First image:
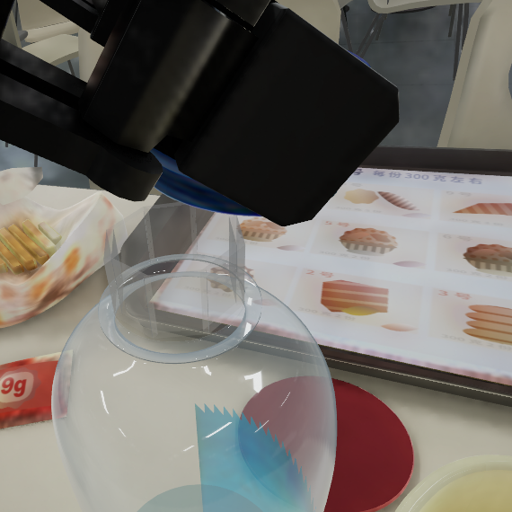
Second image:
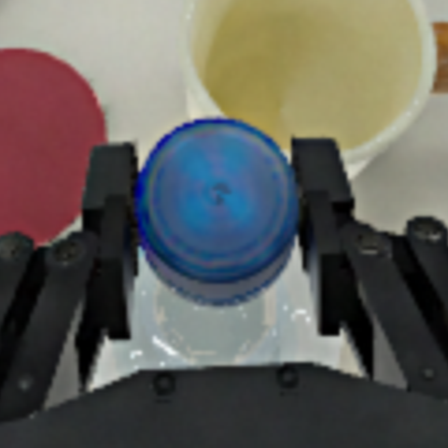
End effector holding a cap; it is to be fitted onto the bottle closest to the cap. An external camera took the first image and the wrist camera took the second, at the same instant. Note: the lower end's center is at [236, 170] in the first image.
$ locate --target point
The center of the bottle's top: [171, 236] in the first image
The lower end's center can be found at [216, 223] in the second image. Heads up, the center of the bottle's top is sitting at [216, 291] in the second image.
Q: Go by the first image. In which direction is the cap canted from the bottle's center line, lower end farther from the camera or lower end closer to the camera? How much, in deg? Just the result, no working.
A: closer, 2°

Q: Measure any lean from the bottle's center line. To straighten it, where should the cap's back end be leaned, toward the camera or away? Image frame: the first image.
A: It should be leaned toward the camera.
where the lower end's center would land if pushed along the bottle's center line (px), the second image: [215, 231]
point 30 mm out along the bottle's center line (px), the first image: [154, 54]
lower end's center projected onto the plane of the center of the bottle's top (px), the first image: [236, 228]

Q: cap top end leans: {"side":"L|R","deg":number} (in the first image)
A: {"side":"R","deg":10}
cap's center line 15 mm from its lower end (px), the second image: [217, 195]

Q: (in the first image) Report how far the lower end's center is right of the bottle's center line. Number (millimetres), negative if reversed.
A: 11.4

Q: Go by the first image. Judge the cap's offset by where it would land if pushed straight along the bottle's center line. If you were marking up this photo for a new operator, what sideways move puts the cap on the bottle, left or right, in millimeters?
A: Left, 11.4 mm

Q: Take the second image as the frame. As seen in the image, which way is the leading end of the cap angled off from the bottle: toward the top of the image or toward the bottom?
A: bottom

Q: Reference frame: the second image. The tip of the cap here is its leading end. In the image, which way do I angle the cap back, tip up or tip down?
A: Tip up
